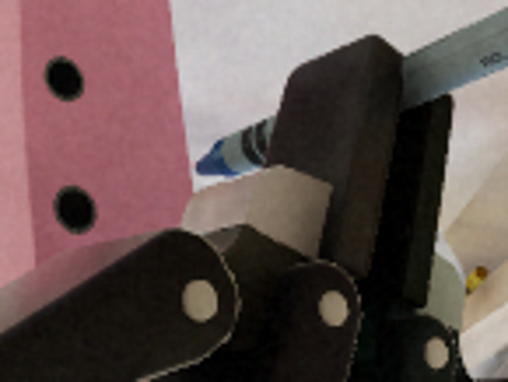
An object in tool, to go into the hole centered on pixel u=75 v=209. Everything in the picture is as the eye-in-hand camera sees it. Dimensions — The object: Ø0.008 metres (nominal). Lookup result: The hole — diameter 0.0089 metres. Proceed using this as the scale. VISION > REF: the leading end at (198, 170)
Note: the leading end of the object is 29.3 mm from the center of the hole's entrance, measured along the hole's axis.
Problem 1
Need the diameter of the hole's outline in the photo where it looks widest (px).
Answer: 41
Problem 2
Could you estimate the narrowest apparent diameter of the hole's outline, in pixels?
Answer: 33
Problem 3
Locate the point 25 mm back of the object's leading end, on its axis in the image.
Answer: (280, 136)
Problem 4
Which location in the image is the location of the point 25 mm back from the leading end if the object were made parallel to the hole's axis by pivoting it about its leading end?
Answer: (284, 134)
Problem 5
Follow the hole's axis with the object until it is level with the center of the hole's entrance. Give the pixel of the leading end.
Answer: (119, 201)
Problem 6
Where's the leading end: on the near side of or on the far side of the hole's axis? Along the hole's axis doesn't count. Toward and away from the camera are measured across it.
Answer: Far side
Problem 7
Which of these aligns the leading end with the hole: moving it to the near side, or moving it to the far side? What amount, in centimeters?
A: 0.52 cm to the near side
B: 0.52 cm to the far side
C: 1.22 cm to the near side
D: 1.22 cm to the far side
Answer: C
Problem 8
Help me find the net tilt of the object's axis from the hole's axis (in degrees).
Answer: 3
